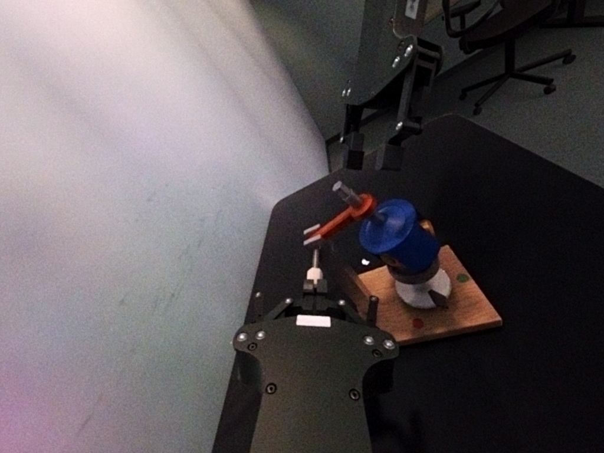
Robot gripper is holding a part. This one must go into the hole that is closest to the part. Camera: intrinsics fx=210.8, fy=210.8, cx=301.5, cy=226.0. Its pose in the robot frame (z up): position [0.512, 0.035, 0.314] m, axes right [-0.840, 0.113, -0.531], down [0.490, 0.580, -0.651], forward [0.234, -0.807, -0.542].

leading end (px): (316, 250)
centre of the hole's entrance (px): (316, 247)
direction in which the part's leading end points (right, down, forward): [0.10, -0.62, 0.78]
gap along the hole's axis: 1.3 mm
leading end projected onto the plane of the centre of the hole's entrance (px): (316, 249)
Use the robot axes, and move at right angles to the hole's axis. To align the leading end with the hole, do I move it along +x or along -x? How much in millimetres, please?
-x, 2.2 mm
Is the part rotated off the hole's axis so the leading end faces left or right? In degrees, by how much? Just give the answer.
right, 4 degrees
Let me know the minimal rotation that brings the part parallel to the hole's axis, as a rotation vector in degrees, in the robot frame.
[-4, 1, 3]
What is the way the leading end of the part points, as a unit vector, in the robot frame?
[-0.20, -0.98, -0.07]
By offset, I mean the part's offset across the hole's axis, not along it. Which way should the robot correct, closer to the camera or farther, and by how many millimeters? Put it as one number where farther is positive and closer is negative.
-3.7 mm
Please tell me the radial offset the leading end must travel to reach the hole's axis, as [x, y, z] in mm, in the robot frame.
[-2.2, 0.4, 3.0]
